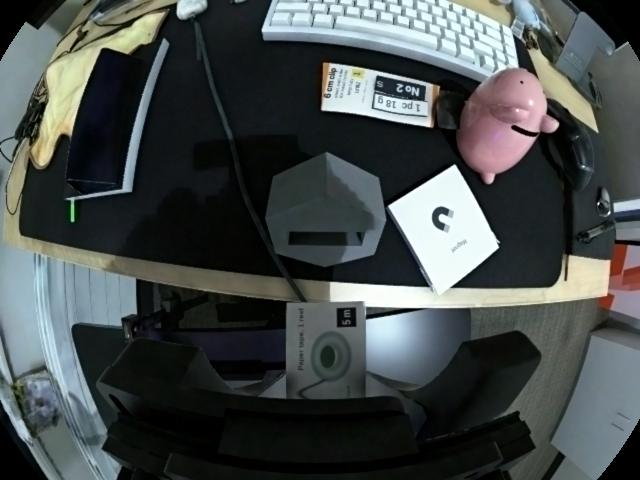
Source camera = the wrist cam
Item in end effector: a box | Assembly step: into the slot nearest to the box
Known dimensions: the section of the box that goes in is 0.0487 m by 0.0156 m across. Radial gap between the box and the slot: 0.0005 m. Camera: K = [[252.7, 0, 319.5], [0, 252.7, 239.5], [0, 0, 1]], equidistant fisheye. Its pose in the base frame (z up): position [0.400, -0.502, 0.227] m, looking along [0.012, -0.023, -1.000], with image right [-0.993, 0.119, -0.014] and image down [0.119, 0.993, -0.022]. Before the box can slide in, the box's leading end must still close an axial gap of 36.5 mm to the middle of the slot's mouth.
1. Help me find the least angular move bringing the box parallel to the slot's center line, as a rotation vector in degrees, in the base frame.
[13, -1, -1]

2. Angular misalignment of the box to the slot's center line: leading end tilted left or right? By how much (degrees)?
1 degree left

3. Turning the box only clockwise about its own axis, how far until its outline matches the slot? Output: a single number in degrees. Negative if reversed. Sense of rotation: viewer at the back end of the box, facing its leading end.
+2

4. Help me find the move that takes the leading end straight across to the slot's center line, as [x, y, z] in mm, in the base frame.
[-0.6, -9.8, 16.0]

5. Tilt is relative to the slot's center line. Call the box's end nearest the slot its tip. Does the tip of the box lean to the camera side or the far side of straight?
It leans to the camera side, by 13°.

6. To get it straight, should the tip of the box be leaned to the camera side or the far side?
Lean it 13° to the far side.

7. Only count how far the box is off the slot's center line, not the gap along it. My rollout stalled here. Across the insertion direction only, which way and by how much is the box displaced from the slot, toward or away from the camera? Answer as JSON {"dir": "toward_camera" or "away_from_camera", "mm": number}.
{"dir": "away_from_camera", "mm": 19}

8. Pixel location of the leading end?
x=325, y=302

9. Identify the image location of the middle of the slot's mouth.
x=325, y=238

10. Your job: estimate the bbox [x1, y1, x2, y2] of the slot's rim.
[285, 231, 365, 246]

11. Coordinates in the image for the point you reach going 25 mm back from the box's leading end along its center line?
x=326, y=341

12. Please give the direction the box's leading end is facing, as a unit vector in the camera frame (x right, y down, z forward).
[0.00, -0.94, 0.34]

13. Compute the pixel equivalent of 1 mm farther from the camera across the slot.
0.8

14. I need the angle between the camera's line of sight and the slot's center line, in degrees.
57

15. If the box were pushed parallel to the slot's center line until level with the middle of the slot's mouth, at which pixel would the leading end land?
x=326, y=253

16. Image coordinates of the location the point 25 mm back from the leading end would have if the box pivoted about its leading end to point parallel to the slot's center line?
x=325, y=341
